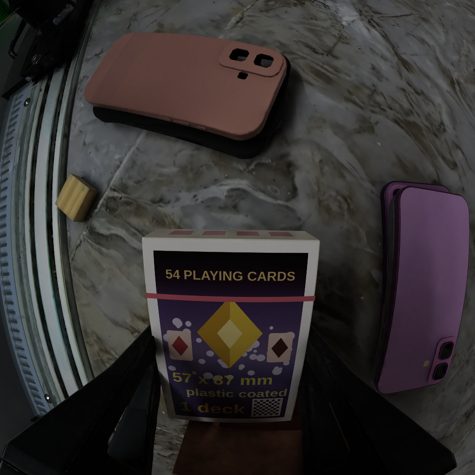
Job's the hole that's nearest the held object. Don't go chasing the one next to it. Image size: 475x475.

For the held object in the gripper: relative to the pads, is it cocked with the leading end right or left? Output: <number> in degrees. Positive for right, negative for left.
0
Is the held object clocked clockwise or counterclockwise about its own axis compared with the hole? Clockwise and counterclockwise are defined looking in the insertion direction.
Counterclockwise
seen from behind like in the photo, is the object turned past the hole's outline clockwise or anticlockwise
anticlockwise
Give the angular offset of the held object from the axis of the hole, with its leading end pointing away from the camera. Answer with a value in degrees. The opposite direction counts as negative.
-5
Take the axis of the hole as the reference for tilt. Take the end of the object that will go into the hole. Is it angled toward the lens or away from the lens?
Toward the lens
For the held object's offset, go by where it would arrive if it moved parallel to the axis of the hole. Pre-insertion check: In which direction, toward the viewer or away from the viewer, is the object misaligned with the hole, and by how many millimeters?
Toward the viewer, 3.4 mm
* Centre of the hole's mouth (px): (277, 411)
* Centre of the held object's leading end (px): (230, 409)
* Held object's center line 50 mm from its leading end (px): (230, 331)
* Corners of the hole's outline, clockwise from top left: (220, 391), (332, 393), (340, 426), (212, 425)
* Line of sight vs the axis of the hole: 35°
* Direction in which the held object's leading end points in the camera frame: [-0.02, 0.98, 0.18]
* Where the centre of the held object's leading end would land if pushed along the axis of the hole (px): (230, 414)
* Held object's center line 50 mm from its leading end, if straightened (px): (226, 337)
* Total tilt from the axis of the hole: 5°
